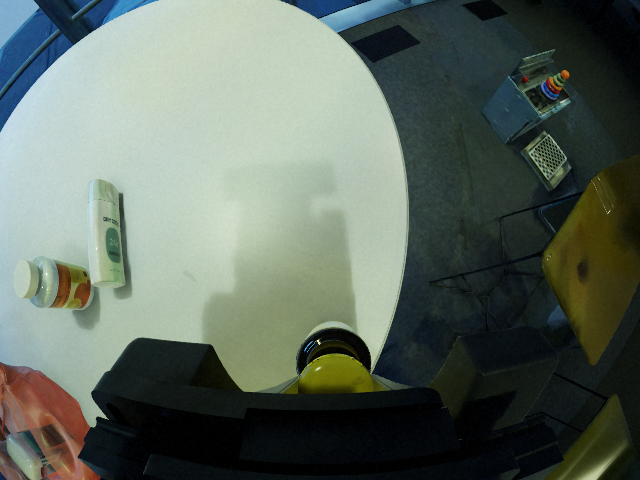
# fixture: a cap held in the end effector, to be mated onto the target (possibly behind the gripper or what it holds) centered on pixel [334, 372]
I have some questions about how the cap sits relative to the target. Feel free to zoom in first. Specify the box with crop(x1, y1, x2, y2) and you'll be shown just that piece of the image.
crop(260, 300, 410, 450)
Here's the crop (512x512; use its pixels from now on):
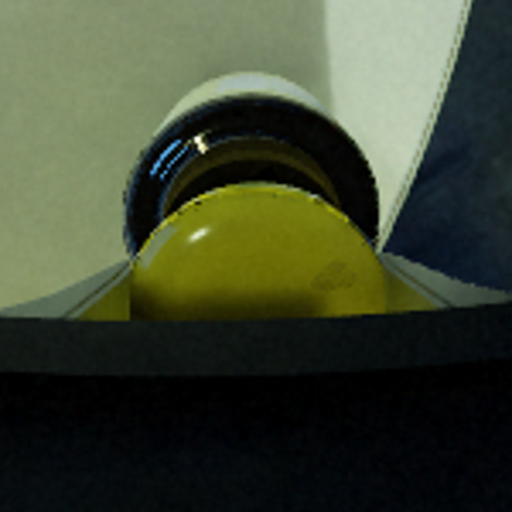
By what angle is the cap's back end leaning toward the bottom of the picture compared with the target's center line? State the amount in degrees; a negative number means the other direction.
-3.5
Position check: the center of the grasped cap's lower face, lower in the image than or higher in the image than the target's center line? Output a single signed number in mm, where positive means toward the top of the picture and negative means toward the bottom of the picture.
-7
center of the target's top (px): (252, 249)
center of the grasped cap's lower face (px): (256, 301)
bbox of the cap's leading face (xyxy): [132, 182, 380, 414]
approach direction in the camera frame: [0.04, 0.22, 0.98]
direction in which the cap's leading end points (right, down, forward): [0.04, 0.28, 0.96]
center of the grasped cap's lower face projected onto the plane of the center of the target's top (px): (256, 289)
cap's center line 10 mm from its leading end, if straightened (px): (257, 319)
